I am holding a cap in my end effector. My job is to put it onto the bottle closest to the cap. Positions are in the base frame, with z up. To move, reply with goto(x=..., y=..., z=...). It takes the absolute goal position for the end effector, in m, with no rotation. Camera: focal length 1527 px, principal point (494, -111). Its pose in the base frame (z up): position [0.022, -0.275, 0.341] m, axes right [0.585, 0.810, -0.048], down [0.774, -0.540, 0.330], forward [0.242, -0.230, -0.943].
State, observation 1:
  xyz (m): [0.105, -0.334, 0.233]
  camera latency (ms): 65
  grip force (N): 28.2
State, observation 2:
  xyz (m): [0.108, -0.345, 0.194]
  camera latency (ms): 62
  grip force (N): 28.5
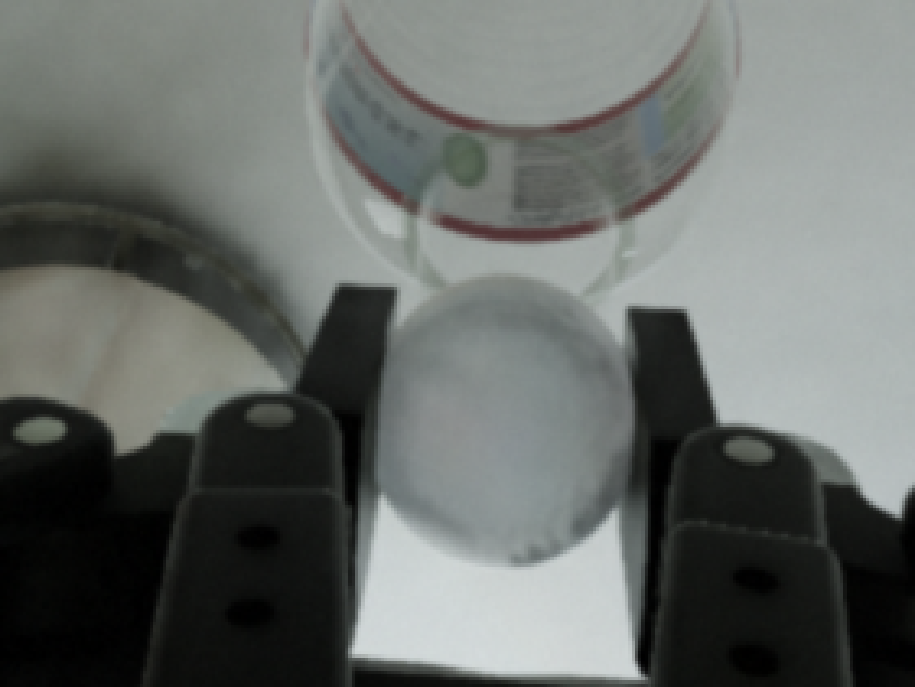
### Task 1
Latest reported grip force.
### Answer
28.5 N
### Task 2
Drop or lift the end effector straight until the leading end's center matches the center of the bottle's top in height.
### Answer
goto(x=0.108, y=-0.345, z=0.186)
